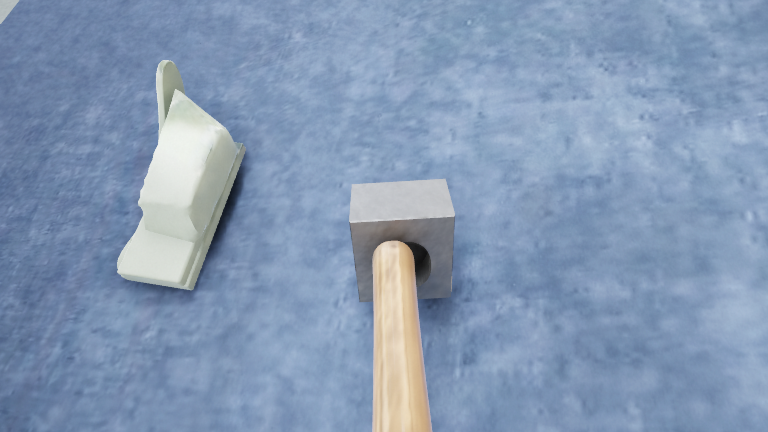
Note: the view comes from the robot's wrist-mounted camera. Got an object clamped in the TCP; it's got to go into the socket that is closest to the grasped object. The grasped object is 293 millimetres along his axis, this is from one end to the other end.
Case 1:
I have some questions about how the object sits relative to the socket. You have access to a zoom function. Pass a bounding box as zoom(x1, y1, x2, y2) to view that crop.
zoom(280, 170, 540, 430)
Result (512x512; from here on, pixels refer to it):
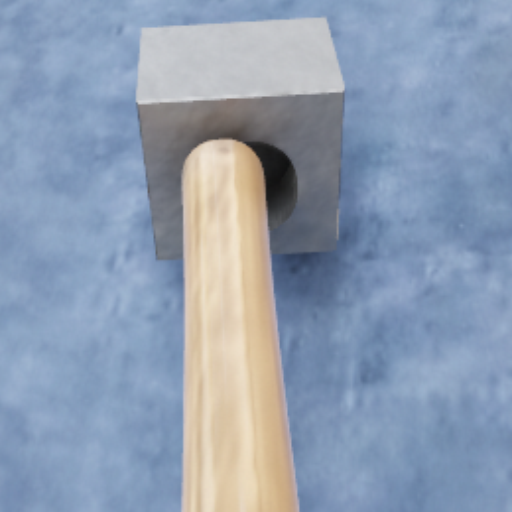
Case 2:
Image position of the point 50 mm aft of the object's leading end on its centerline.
[232, 340]
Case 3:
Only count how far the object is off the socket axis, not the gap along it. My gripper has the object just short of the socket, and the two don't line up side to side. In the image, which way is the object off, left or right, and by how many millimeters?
Left, 6.1 mm
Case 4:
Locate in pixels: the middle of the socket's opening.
[248, 190]
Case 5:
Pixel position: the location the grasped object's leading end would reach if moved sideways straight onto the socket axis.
[248, 197]
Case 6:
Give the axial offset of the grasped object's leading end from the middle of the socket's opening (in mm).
2.9 mm
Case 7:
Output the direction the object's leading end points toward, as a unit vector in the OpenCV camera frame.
[-0.02, -0.57, 0.82]
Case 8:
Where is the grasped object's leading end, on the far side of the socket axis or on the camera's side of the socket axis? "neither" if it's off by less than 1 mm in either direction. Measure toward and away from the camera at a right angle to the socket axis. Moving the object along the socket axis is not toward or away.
camera's side
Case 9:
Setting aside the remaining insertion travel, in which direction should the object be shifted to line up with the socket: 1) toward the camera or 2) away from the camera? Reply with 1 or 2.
2
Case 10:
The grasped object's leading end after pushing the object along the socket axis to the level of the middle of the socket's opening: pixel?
[222, 170]
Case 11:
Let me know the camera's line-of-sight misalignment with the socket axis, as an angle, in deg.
42°
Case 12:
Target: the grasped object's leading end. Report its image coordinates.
[223, 177]
